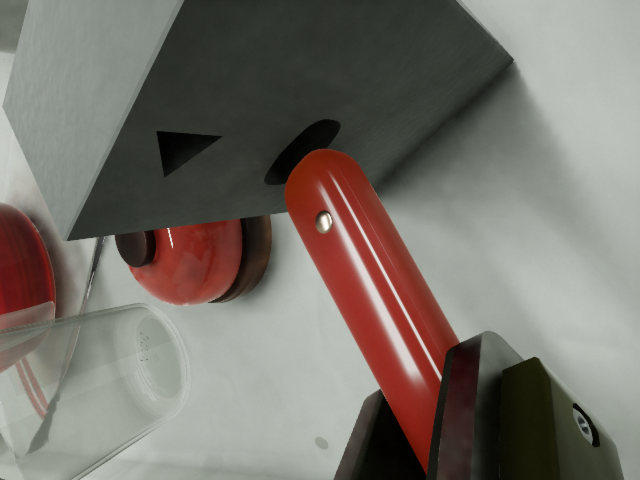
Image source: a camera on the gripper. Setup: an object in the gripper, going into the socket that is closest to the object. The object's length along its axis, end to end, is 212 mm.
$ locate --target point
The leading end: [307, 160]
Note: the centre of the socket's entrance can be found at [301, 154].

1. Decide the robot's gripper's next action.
Swing the object's back end 5° right and 8° farther from the camera, pivoting on its leading end. Then guide it straight in.
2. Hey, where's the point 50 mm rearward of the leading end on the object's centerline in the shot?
[423, 376]
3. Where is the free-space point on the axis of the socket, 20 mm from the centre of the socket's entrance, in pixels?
[350, 227]
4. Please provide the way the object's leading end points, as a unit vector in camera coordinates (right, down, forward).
[-0.42, -0.83, 0.37]
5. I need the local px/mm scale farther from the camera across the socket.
2.0
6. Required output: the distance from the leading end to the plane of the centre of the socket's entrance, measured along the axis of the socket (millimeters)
2 mm
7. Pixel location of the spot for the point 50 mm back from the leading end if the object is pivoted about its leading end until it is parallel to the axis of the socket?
[441, 362]
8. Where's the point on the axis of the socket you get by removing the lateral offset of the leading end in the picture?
[306, 161]
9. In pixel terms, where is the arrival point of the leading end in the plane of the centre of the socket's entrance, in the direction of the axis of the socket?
[302, 154]
